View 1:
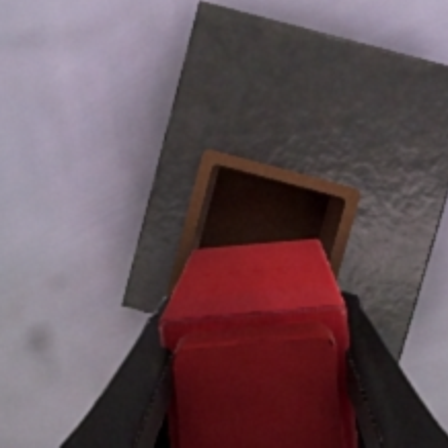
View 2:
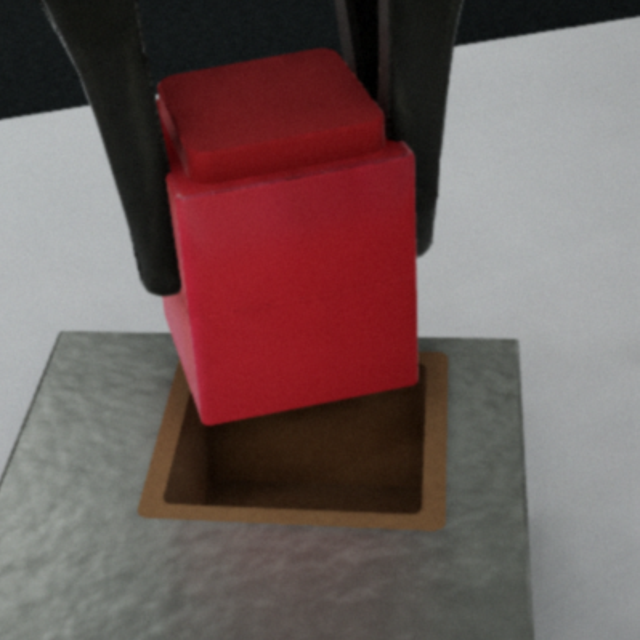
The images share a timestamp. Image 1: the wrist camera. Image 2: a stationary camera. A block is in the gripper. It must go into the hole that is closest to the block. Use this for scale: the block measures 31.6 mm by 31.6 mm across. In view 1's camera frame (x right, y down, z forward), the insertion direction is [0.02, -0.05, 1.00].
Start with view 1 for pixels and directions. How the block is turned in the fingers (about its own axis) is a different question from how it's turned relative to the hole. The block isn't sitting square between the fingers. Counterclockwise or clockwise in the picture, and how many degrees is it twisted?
Counterclockwise, 5°
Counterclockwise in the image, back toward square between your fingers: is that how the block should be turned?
No
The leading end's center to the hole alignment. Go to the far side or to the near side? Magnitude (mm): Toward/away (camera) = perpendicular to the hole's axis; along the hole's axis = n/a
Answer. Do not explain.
13.2 mm to the near side
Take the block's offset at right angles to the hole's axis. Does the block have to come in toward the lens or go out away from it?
in
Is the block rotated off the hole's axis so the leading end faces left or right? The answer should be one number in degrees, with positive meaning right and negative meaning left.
-1
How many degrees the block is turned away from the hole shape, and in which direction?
20° counterclockwise
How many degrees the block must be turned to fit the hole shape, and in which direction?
20° clockwise
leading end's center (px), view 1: (261, 307)
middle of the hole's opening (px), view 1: (262, 246)
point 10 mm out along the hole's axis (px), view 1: (261, 259)
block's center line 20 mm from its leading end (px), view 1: (260, 350)
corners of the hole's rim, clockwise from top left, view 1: (213, 163), (346, 198), (310, 328), (179, 293)
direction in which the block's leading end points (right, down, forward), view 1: [0.00, -0.05, 1.00]
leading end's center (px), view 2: (285, 345)
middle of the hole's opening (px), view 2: (300, 430)
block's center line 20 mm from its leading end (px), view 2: (276, 230)
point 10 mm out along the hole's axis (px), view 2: (298, 373)
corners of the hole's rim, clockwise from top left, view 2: (198, 358), (427, 363), (421, 514), (161, 503)
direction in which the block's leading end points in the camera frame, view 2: [0.12, 0.82, 0.56]
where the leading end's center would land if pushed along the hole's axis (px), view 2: (286, 378)
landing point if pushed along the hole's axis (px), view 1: (261, 296)
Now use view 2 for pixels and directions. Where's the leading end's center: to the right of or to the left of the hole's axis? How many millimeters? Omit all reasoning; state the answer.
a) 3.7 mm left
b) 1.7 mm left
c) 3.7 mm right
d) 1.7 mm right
b
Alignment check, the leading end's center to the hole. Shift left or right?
right
